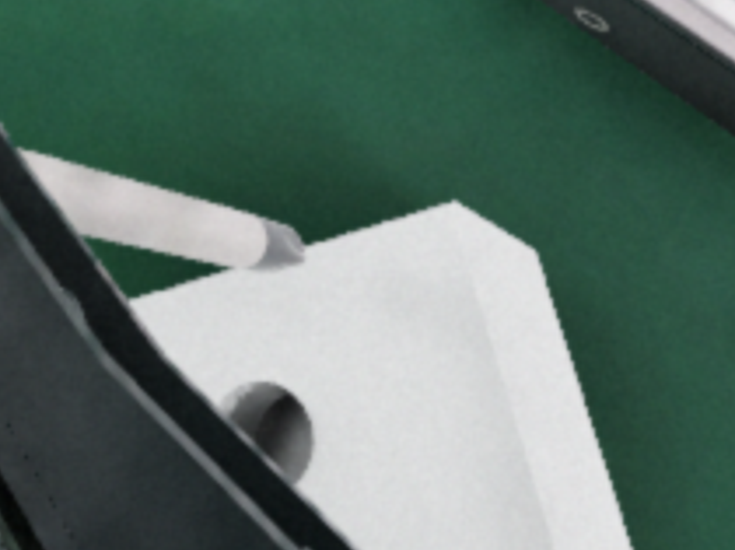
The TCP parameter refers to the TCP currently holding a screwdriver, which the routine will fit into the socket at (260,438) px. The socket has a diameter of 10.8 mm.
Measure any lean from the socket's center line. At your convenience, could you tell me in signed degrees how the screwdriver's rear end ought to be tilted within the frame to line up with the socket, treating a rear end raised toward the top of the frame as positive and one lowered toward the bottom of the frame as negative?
+2°

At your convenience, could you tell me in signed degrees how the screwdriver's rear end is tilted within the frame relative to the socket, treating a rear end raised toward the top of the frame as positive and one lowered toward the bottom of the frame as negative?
-2°

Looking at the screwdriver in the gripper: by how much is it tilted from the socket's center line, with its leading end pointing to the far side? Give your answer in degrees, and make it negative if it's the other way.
-2

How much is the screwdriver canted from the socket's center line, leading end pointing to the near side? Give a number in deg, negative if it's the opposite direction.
+2

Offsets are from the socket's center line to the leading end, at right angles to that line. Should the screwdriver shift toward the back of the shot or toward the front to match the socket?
Toward the back

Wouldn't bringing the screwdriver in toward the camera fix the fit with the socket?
No

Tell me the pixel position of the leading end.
(300, 255)

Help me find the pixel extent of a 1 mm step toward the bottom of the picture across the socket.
10.6

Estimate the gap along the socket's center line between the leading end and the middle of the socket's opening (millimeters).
12 mm

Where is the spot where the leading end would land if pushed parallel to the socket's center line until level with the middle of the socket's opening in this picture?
(341, 272)
